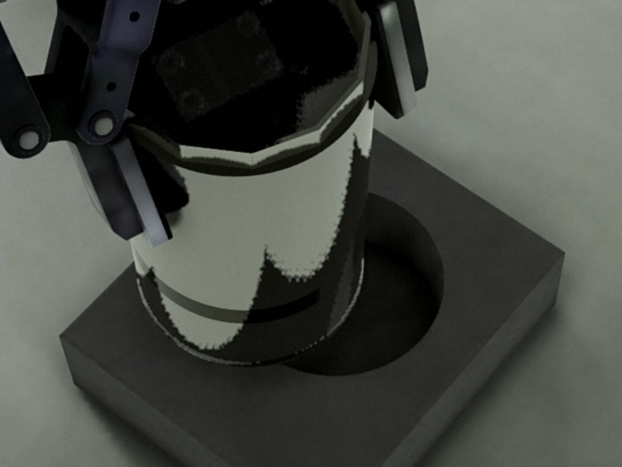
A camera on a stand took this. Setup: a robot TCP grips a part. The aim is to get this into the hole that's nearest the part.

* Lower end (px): (250, 262)
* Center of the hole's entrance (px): (335, 278)
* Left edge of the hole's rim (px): (226, 286)
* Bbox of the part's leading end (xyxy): [136, 163, 363, 367]
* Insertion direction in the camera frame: [0.01, 0.51, 0.86]
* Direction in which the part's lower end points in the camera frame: [-0.03, 0.44, 0.90]
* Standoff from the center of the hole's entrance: 29 mm
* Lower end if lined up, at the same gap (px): (334, 234)
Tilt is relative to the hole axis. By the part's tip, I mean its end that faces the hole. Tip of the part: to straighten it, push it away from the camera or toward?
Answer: Toward
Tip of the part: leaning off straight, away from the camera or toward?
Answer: Away
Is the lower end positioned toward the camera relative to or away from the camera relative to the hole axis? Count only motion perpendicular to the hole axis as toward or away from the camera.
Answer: Toward
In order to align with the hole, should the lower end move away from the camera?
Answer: Yes
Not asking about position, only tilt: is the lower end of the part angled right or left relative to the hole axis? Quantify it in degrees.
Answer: Left, 1 deg
